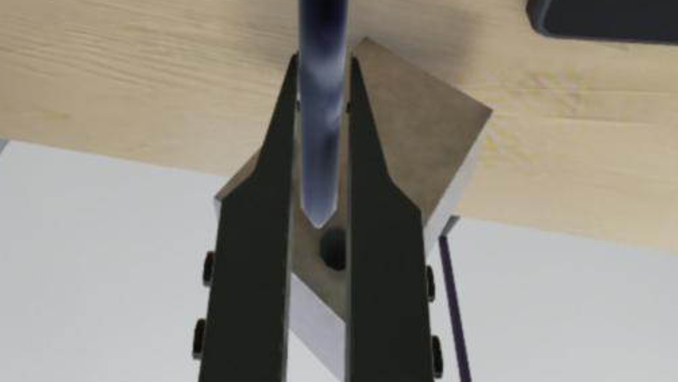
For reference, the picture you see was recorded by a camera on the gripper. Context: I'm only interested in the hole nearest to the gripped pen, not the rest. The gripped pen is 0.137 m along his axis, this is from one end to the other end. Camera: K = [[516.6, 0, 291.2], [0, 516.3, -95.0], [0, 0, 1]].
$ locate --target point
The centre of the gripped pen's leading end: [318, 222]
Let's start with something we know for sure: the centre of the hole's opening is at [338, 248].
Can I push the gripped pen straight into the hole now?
No. Move the gripped pen 6.8 mm to the right and 1.8 mm nearer to the camera. Then slide it straight in.
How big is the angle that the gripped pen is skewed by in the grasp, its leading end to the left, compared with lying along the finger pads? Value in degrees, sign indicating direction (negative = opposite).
0
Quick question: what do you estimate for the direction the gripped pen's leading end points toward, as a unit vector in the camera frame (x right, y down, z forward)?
[0.02, 0.84, 0.55]
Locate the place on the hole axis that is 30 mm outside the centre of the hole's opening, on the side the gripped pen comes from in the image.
[341, 201]
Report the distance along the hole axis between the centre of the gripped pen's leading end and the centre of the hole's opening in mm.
11.8 mm
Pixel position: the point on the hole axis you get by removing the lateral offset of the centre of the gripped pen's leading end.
[339, 231]
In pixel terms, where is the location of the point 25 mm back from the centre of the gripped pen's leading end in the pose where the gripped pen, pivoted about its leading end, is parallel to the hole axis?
[319, 180]
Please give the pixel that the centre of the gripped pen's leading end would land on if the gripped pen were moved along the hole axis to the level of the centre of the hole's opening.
[317, 240]
